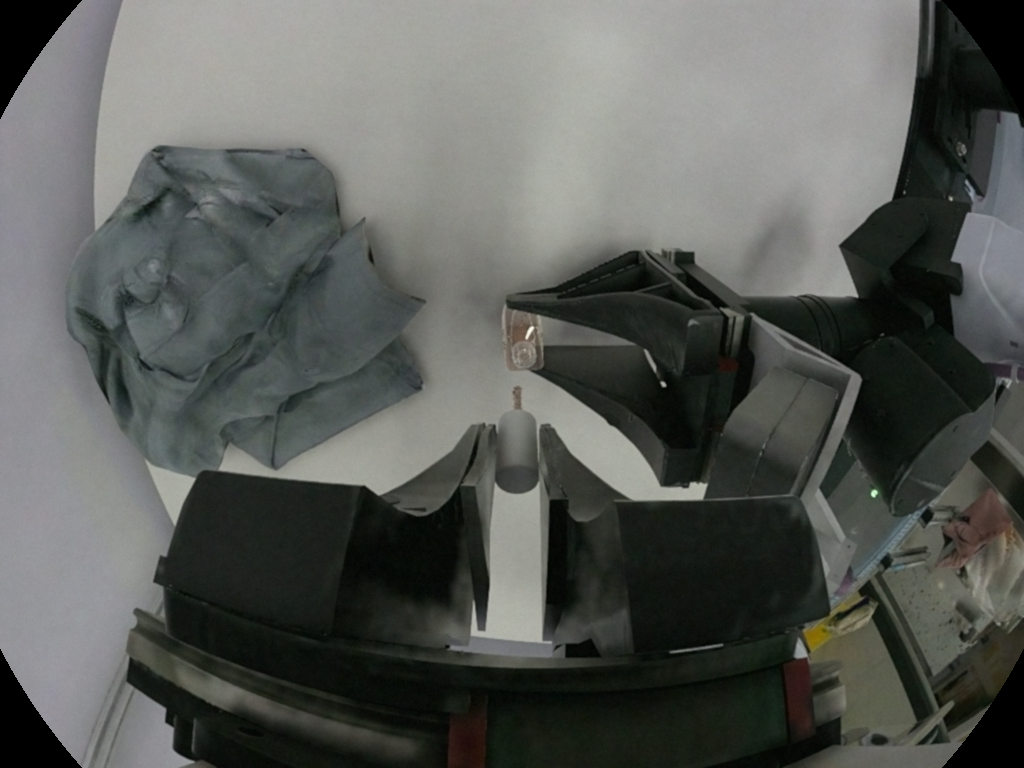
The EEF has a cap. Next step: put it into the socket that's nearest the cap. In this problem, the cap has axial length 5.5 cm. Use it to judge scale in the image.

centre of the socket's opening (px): (524, 358)
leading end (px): (517, 388)
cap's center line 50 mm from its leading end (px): (516, 472)
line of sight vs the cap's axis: 34 deg
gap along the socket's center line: 21.0 mm
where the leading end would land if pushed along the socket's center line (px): (517, 366)
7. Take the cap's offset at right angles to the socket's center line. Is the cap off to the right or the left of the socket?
It's off to the left.
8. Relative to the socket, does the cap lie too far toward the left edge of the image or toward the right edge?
It lies too far toward the left edge.
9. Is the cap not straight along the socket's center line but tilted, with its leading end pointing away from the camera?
no
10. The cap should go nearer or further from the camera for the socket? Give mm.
Nearer, 4.0 mm.
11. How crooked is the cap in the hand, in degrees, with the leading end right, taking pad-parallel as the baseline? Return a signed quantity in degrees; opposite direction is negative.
-1
